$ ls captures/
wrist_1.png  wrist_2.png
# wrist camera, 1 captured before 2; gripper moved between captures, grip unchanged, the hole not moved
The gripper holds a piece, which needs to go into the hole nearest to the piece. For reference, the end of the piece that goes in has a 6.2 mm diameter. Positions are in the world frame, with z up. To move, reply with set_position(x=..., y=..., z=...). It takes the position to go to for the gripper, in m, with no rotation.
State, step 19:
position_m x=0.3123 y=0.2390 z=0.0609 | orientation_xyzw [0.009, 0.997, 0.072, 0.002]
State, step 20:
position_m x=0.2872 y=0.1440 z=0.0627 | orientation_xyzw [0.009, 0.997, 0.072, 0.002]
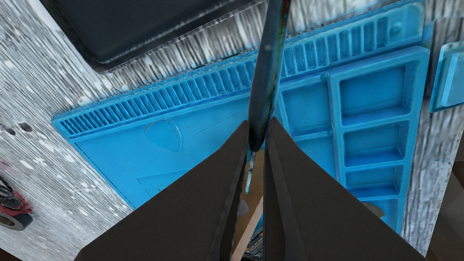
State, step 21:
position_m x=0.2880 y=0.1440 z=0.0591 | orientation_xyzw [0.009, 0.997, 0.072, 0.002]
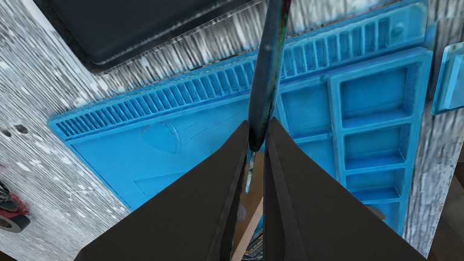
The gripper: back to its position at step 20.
set_position(x=0.2872, y=0.1440, z=0.0627)
